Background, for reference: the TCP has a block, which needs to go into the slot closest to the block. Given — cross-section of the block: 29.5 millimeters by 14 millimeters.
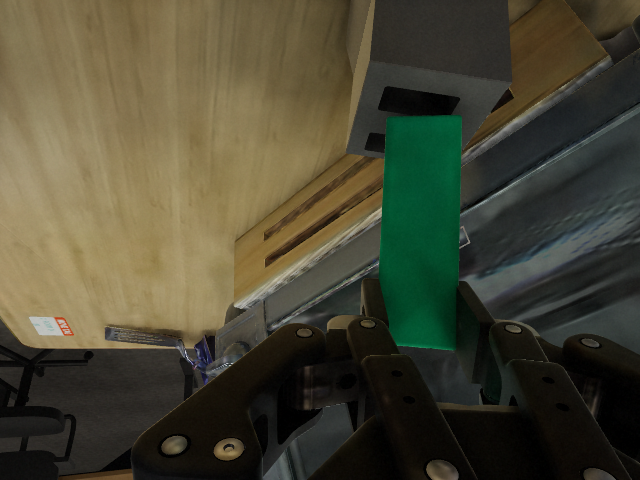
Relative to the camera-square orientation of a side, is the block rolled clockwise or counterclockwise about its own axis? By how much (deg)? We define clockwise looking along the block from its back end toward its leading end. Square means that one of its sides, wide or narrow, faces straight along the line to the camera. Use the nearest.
0 degrees

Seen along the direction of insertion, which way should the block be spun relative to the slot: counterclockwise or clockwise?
It should be spun clockwise.

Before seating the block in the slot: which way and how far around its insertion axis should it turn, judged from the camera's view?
clockwise 16°

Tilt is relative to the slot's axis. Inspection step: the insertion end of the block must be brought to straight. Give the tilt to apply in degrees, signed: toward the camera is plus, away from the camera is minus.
-12°

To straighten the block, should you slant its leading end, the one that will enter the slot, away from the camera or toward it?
away

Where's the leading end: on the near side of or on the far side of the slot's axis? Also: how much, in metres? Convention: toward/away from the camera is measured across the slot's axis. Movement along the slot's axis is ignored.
Far side, 0.004 m

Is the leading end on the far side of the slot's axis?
Yes

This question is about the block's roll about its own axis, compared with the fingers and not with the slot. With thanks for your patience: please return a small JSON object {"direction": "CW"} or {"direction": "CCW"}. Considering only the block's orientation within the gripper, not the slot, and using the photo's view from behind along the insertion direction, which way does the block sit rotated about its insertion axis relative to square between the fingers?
{"direction": "CCW"}

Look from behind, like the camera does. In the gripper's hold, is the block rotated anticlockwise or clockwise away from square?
It's rotated anticlockwise by 11 degrees.

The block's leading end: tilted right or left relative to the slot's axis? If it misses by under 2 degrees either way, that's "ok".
ok
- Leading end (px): [423, 122]
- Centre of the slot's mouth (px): [417, 103]
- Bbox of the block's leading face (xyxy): [386, 113, 462, 129]
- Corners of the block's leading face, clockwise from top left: [386, 115], [462, 113], [458, 128], [388, 129]
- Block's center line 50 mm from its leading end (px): [419, 241]
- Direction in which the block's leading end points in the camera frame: [0.07, -0.98, 0.16]
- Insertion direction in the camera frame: [0.11, -0.93, 0.36]
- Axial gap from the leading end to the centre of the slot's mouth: 0.006 m
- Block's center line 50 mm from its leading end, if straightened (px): [419, 233]
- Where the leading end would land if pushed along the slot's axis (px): [423, 110]
